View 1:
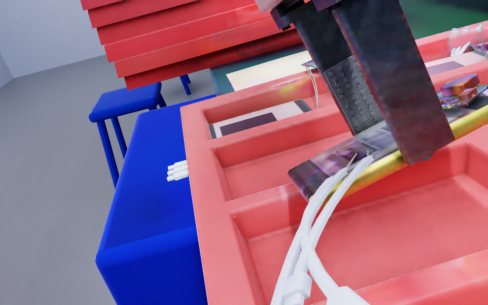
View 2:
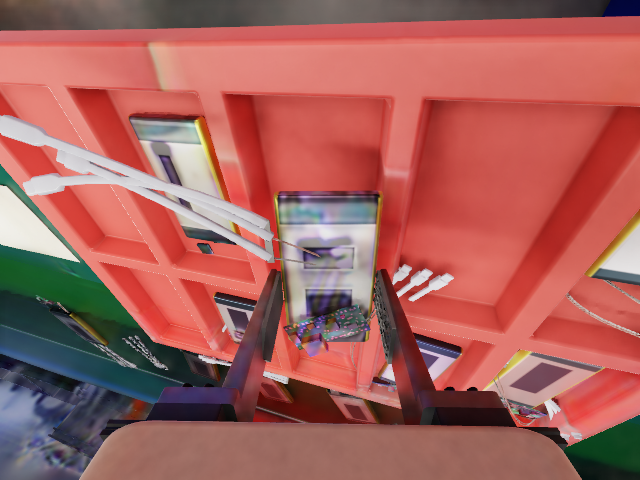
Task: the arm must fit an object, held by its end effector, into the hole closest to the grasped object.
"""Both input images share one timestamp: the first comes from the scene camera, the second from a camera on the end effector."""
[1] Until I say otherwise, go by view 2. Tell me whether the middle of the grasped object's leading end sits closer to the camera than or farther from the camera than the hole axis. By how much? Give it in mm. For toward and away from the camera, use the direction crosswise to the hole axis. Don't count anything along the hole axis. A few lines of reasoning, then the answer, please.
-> View 2: leading end at (328, 271), hole at (312, 224)
View 1: leading end at (389, 152), hole at (384, 214)
Let g be the gap along the axis, d the offset away from view 2's camera, and s the offset to the right in view 2
s ≈ 21.4 mm
In view 2 it looks 23.0 mm out along the axis: 0.69 g + 0.72 d - 0.06 s = 23.0
In view 1 it looks 5.1 mm across the axis (right is positive): 0.99 d - 0.13 s = 5.1
Solving: g = 26.9 mm, d = 8.0 mm
Answer: 8.0 mm farther
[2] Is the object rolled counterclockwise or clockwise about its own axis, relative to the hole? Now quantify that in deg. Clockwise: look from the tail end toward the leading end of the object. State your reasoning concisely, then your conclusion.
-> Across its leading end, its midline runs from (285, 271) to (372, 271)
Matched to the hole, that would run from (285, 271) to (372, 271)
So it's rolled about 0°
Answer: 0°
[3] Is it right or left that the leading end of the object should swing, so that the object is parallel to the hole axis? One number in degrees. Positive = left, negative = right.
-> -10
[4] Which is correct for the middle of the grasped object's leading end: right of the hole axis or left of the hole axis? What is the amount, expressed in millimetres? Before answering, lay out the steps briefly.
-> Leading end at (328, 271), hole at (312, 224)
Gap along the axis ≈ 26.8 mm
Pushed straight in, it lands at (337, 243)
Its miss has a component of 30.8 px right
Scale that way ≈ 1.44 px/mm
Offset = 30.8 / 1.44 = 21.4 mm
Answer: 21.4 mm right
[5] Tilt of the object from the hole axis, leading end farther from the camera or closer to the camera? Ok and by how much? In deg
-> 16° farther
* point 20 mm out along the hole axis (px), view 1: (382, 184)
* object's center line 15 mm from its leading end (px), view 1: (379, 129)
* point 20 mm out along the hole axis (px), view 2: (303, 244)
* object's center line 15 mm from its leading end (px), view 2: (328, 286)
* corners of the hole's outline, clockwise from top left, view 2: (221, 91), (393, 98), (368, 307), (271, 288)
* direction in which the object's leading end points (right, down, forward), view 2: [0.03, -0.52, 0.85]
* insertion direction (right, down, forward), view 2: [0.27, -0.66, 0.70]
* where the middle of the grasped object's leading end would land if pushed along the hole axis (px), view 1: (391, 190)
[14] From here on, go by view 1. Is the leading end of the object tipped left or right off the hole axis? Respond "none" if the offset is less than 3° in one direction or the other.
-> right
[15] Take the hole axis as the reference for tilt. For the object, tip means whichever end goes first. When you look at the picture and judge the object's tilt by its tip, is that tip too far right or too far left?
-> The tip is too far right.
